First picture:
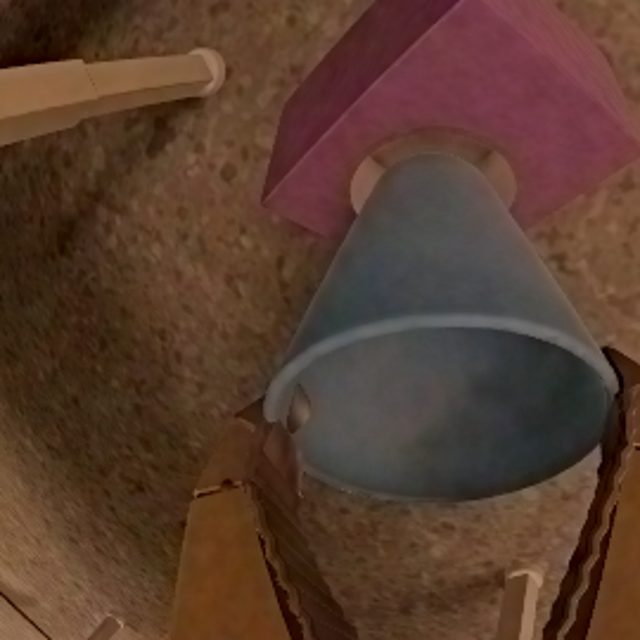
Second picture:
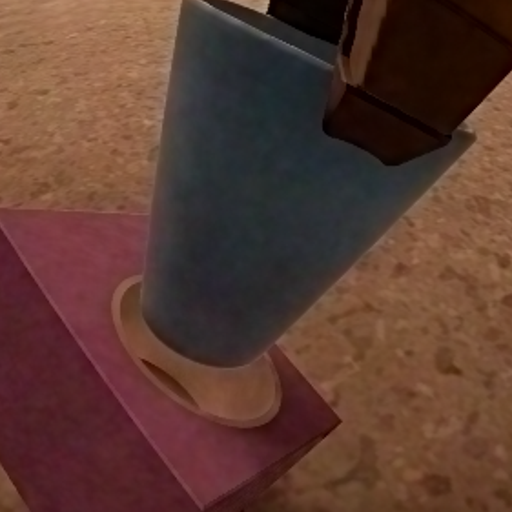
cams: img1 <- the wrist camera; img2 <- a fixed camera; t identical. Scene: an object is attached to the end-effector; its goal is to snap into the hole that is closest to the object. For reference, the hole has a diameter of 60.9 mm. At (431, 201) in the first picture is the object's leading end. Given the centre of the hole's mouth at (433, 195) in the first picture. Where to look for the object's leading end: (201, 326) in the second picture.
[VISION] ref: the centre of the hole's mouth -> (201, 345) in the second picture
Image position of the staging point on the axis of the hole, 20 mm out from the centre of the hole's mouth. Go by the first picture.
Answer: (435, 238)
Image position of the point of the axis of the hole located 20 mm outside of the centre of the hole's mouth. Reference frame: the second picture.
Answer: (236, 302)
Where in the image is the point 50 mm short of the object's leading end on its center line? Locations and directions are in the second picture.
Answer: (267, 190)
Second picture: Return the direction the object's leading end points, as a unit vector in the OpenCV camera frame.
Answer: [-0.40, 0.76, 0.51]
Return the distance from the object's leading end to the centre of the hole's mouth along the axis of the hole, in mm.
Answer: 6.9 mm
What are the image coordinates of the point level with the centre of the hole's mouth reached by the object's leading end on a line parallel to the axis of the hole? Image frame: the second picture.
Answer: (189, 340)
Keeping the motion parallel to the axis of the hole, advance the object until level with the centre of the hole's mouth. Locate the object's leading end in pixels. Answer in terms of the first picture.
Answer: (430, 187)
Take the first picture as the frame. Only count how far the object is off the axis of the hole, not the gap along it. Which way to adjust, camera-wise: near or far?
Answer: Far.
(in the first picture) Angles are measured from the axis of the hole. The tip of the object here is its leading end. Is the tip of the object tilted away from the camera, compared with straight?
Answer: Yes
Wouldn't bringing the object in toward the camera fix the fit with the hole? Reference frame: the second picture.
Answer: No
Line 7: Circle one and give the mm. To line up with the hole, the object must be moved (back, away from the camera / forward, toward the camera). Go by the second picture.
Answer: Back, away from the camera, 2.5 mm
